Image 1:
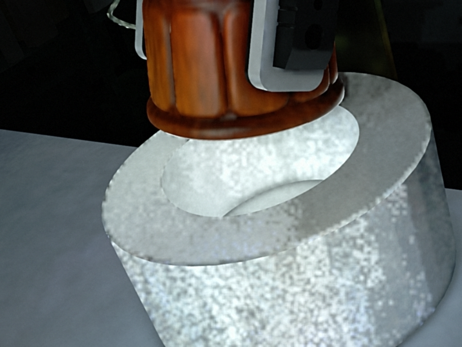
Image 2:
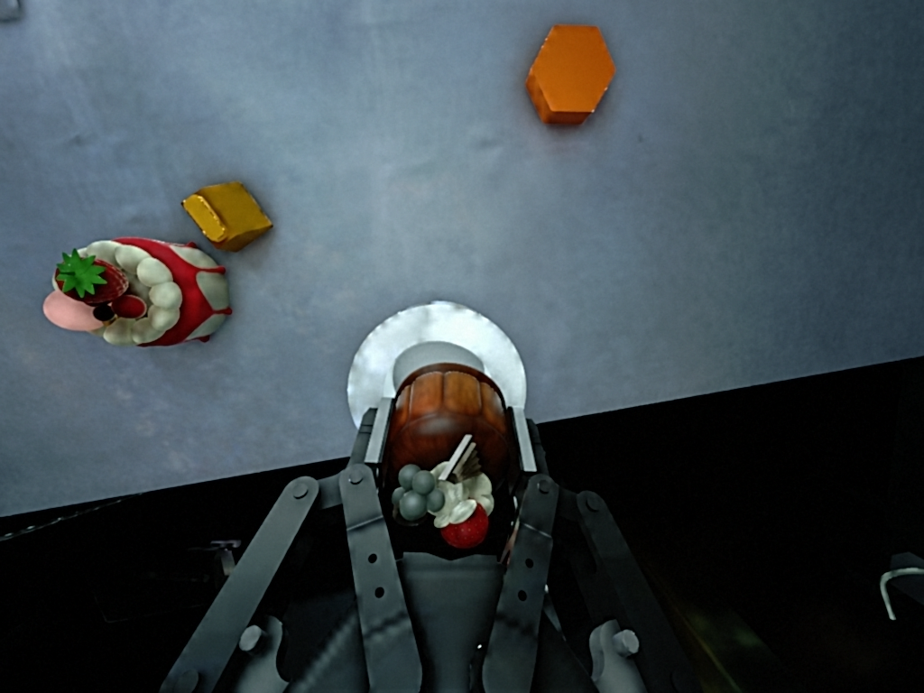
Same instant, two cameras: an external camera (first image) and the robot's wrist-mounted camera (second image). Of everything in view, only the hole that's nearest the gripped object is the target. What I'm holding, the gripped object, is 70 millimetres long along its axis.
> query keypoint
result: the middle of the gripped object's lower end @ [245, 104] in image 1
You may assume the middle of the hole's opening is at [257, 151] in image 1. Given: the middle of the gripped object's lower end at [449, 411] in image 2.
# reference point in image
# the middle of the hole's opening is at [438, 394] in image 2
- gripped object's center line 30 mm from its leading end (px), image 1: [234, 10]
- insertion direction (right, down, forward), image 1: [0.31, 0.82, 0.48]
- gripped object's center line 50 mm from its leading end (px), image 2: [446, 480]
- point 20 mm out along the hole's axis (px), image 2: [438, 406]
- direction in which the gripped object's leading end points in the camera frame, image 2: [-0.01, -0.38, 0.92]
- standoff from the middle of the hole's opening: 13.2 mm
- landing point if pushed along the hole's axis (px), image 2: [448, 403]
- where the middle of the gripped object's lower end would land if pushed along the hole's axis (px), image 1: [257, 139]

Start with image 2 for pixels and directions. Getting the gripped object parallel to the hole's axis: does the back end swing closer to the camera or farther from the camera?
closer

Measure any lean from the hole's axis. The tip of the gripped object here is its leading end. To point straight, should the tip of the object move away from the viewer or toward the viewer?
away

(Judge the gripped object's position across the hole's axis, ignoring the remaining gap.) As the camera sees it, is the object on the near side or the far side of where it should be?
the far side

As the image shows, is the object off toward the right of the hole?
Yes

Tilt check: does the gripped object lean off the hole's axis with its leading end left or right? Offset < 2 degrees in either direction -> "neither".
right
